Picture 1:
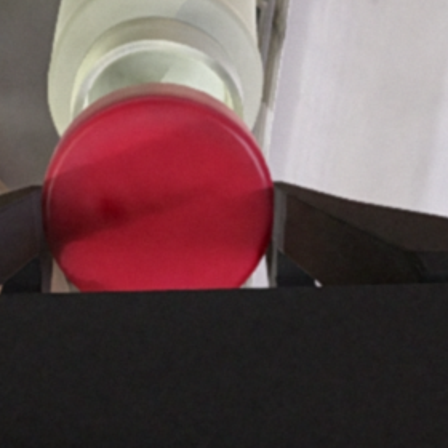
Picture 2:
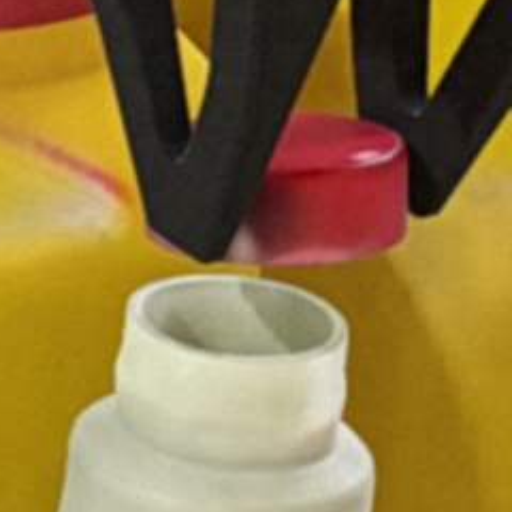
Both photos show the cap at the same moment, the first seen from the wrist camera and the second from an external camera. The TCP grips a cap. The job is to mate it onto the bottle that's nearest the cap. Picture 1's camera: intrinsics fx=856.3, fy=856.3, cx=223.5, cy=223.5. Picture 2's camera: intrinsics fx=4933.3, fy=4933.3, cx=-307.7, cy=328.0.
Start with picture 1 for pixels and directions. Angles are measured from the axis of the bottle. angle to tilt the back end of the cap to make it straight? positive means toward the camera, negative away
-8°

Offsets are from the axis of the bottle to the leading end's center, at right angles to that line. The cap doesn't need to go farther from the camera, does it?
No, it doesn't.

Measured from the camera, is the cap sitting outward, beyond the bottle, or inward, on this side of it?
Outward
